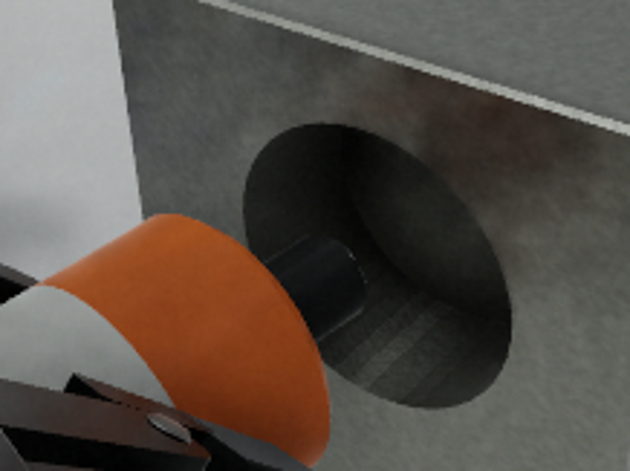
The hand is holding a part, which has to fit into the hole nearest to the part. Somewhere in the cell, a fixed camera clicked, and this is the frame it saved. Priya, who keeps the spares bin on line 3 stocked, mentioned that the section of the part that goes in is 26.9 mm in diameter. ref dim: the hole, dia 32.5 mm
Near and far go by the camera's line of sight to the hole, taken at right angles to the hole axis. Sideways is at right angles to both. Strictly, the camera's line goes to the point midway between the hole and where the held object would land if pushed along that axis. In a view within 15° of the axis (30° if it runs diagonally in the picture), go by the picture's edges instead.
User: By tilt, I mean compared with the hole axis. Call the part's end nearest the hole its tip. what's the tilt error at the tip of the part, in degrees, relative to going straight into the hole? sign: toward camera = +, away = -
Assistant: +6°

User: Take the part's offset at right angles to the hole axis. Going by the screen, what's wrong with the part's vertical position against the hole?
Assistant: It's high

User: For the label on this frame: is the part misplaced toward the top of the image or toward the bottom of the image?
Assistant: Top

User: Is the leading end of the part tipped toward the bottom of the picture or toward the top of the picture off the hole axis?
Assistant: Down

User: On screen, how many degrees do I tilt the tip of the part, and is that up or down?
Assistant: 5°, up

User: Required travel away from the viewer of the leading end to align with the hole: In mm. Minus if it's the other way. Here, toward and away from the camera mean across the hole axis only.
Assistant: 2

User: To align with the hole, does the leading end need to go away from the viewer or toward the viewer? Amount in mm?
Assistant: 2 mm away

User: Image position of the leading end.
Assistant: (336, 271)

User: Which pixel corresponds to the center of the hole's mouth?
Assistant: (369, 271)

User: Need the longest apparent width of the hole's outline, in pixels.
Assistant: 330

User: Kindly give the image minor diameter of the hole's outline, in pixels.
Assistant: 212

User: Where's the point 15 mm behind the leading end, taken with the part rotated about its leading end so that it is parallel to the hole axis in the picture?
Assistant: (236, 354)

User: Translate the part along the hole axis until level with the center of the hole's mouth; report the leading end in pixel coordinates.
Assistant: (364, 248)

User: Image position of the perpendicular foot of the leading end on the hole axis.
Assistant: (341, 295)
